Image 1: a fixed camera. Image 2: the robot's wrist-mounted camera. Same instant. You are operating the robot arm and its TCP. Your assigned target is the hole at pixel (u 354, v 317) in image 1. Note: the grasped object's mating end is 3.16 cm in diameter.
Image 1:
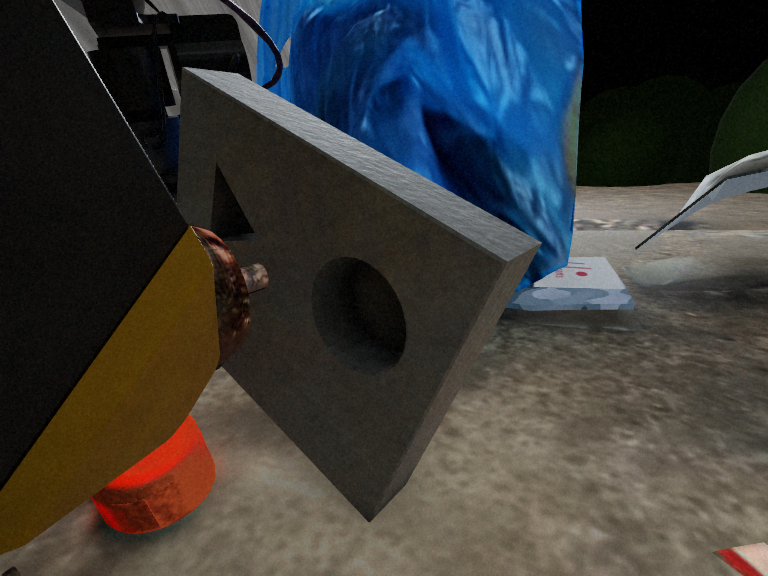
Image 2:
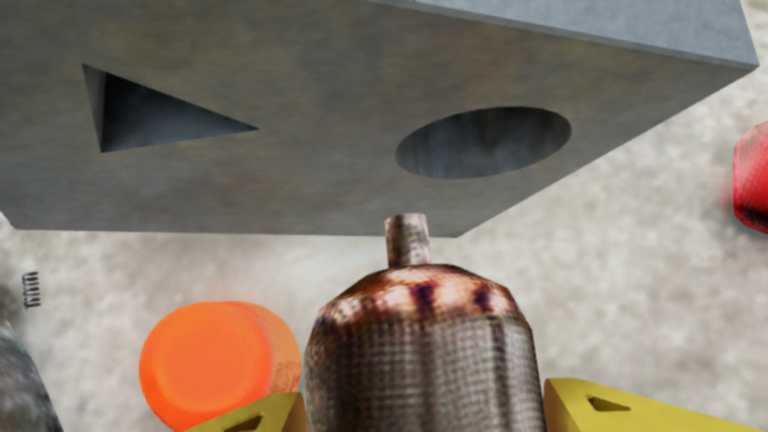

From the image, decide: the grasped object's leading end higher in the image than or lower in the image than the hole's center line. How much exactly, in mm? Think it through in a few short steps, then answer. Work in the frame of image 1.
Leading end at (260, 276), hole at (354, 317)
Gap along the axis ≈ 16.8 mm
Pushed straight in, it lands at (309, 261)
Its miss has a component of 68.7 px toward the top of the picture
Scale that way ≈ 3.62 px/mm
Offset = 68.7 / 3.62 = 19.0 mm
So: higher, 19.0 mm
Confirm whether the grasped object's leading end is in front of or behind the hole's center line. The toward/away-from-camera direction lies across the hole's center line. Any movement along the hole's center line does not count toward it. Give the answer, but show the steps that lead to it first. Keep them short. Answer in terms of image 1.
Image 1: leading end at (260, 276), hole at (354, 317)
Image 2: leading end at (405, 219), hole at (481, 148)
Let g be the gap along the axis, d the offset away from image 1's camera, and s the offset downward in image 1
s ≈ -19.0 mm
In image 1 it looks 17.1 mm out along the axis: 0.73 g + 0.67 d + 0.08 s = 17.1
In image 2 it looks -13.7 mm across the axis (right is positive): -0.97 d + 0.25 s = -13.7
Solving: g = 17.0 mm, d = 9.2 mm
So: behind
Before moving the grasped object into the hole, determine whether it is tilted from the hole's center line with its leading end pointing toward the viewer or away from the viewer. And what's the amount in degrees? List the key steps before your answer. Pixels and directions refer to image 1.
If it were straight, the grasped object would be seen about 57° from end-on
It's seen about 57° from end-on
Its tail end leans 57 - 57 = 0°
So: 0°
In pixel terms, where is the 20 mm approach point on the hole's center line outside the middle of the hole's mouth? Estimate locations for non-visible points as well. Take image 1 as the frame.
(298, 344)
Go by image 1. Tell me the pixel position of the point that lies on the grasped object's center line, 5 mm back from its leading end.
(242, 281)
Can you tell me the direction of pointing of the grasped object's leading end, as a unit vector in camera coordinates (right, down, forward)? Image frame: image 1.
[0.62, -0.27, 0.73]
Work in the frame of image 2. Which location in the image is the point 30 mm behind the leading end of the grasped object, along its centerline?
(421, 412)
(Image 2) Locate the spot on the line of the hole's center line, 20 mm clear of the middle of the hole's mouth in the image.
(495, 247)
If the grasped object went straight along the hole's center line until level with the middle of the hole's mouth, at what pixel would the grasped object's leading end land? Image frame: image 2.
(396, 125)
